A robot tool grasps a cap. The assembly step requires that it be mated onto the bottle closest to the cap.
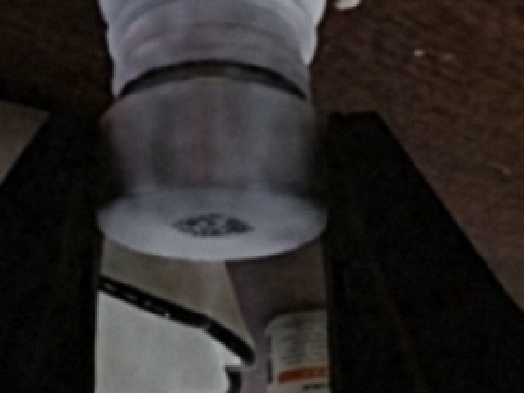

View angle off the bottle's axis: 58 degrees
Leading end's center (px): (212, 132)
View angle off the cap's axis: 64 degrees
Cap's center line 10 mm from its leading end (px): (212, 212)
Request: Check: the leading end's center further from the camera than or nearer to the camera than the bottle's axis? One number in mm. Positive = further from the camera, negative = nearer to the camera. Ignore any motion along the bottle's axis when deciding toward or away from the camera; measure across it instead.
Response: 0
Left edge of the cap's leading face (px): (99, 129)
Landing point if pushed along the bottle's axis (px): (212, 117)
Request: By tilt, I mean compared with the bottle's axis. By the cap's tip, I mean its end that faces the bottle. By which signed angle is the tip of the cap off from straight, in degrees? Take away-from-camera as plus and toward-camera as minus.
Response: -5°
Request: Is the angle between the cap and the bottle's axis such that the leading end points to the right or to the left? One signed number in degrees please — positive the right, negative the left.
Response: 0
